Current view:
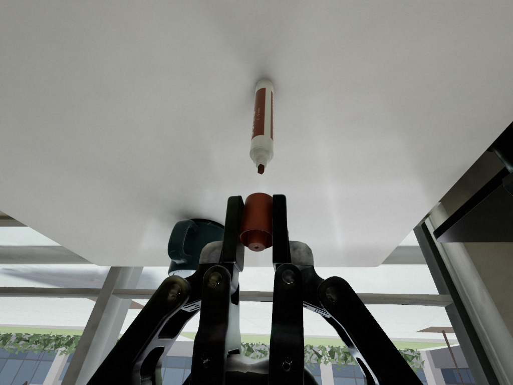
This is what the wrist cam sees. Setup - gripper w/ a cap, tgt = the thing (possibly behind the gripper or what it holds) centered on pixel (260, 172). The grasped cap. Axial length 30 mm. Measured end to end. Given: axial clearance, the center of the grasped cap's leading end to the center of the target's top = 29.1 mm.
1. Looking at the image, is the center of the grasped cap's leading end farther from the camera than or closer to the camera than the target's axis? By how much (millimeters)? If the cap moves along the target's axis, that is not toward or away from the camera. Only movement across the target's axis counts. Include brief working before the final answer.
Leading end at (260, 202), target at (260, 172)
Gap along the axis ≈ 29.1 mm
Pushed straight on, it lands at (261, 167)
Its miss has a component of 5.3 px closer to the camera
Scale that way ≈ 1.0 px/mm
Offset = 5.3 / 1.0 = 5.3 mm
So: 5.3 mm closer
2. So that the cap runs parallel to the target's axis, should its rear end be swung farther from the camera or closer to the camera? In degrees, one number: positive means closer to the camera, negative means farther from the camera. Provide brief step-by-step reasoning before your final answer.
Leading end at (260, 202)
30 mm back along its center line: (256, 246)
If it were straight, that would be at (258, 250)
The difference has a component of 2.9 px closer to the camera
At about 0.81 px/mm, that's 2.9 / 0.81 = 3.6 mm
Its rear end leans asin(3.6 / 30) = 7° that way, so its leading end points farther from the camera
So: -7
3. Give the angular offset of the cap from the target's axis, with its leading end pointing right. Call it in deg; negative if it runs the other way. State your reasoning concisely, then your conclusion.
Leading end at (260, 202)
30 mm back along its center line: (256, 246)
If it were straight, that would be at (258, 250)
The difference has a component of 2.0 px left
At about 1.95 px/mm, that's 2.0 / 1.95 = 1.0 mm
Its rear end leans asin(1.0 / 30) = 2° that way, so its leading end points right
So: 2
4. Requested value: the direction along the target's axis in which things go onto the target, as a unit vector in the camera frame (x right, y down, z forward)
[0.04, -0.79, 0.61]
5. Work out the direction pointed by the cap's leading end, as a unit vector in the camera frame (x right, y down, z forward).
[0.08, -0.71, 0.70]
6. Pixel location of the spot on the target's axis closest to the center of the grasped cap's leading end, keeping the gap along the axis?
(259, 207)
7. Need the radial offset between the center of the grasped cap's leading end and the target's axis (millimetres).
5.3
